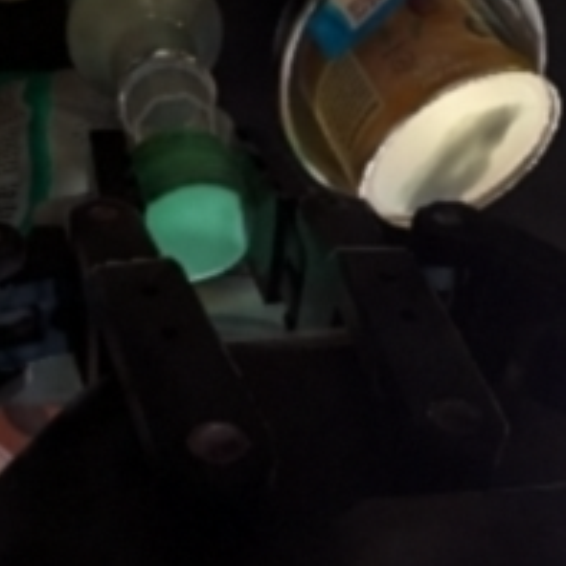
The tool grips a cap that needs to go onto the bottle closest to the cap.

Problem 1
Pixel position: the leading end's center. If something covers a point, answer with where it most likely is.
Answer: (177, 177)
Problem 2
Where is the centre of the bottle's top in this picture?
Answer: (175, 131)
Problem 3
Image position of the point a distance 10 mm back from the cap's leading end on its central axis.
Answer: (185, 206)
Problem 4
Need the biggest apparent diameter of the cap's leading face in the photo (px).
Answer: 119 px
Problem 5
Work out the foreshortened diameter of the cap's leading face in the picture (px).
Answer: 97 px
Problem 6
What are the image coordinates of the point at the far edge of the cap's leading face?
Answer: (190, 222)
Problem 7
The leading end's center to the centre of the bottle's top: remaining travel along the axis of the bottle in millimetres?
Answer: 25.5 mm
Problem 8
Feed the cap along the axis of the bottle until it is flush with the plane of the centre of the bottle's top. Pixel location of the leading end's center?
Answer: (162, 123)
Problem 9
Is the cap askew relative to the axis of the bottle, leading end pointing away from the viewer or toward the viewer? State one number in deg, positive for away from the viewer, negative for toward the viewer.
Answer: -4.8
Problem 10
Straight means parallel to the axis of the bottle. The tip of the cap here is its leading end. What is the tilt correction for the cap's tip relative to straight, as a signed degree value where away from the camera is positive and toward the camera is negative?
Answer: +4.8°
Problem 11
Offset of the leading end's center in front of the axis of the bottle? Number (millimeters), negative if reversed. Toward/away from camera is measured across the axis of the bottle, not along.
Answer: 2.9
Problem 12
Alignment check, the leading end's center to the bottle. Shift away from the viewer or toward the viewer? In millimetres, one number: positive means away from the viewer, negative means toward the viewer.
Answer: 2.9
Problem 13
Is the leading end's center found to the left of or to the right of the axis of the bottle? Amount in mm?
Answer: left, 2.3 mm
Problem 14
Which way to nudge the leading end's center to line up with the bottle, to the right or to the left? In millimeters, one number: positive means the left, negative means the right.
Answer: -2.3
